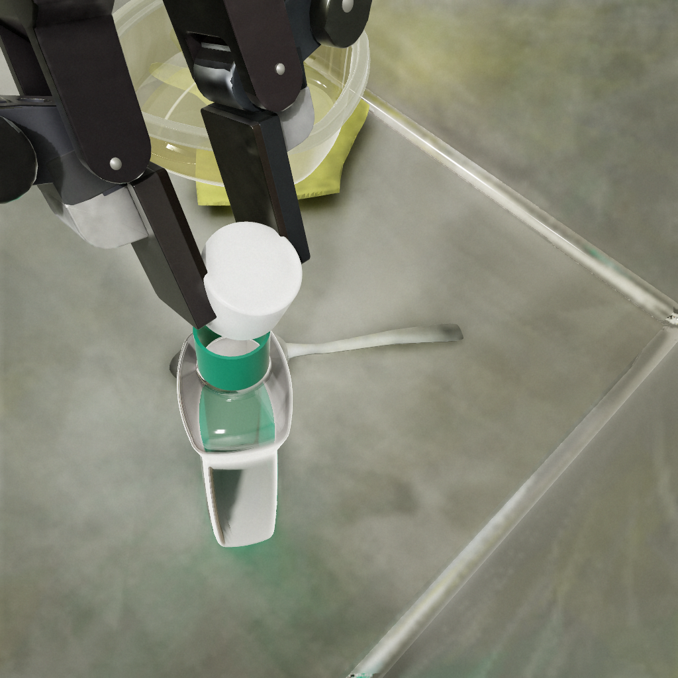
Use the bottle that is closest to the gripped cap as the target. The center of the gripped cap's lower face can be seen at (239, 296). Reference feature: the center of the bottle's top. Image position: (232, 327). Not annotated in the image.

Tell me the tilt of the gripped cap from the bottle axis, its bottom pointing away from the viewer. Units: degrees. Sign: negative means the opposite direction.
18

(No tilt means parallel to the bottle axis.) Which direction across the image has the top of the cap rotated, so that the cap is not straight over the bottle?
Right

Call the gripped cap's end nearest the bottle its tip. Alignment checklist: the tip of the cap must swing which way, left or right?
right

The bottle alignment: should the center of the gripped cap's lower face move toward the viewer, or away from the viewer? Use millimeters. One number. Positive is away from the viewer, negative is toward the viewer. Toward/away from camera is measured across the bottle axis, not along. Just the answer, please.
-2.6

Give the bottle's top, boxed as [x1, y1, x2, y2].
[192, 298, 270, 359]

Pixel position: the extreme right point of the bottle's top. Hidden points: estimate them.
(270, 326)

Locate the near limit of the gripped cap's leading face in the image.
(238, 340)

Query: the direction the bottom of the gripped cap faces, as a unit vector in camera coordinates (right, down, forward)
[-0.34, 0.31, 0.89]

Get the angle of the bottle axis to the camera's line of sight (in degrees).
37 degrees

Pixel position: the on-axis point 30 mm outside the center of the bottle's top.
(227, 245)

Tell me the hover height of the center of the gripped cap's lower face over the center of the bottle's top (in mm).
9.5 mm

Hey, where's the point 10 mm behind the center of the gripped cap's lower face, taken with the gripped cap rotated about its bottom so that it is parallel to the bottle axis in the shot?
(238, 269)

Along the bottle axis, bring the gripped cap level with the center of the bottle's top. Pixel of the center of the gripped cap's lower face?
(240, 319)
